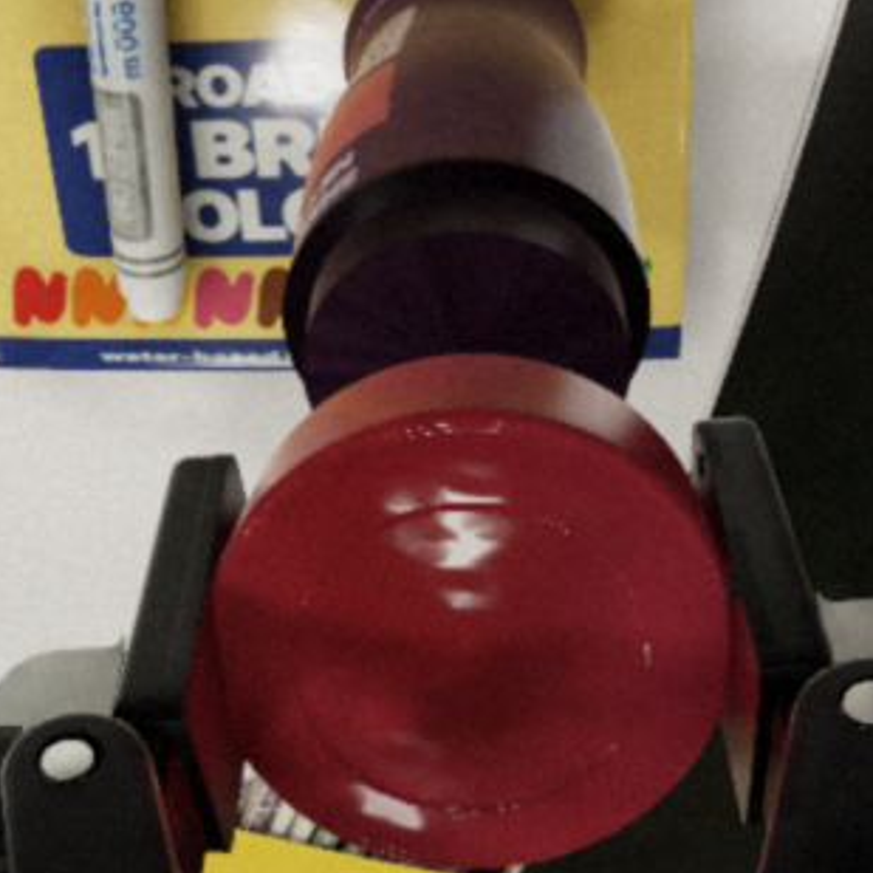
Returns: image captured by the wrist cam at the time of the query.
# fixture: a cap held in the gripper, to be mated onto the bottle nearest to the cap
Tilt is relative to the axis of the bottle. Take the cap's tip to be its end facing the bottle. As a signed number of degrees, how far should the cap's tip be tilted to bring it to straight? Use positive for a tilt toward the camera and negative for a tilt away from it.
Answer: +21°

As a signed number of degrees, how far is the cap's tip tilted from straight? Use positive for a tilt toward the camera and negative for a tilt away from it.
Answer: -21°

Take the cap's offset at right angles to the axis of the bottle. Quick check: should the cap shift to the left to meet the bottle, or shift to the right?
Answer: It should shift to the left.

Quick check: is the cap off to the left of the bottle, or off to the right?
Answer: It's off to the right.
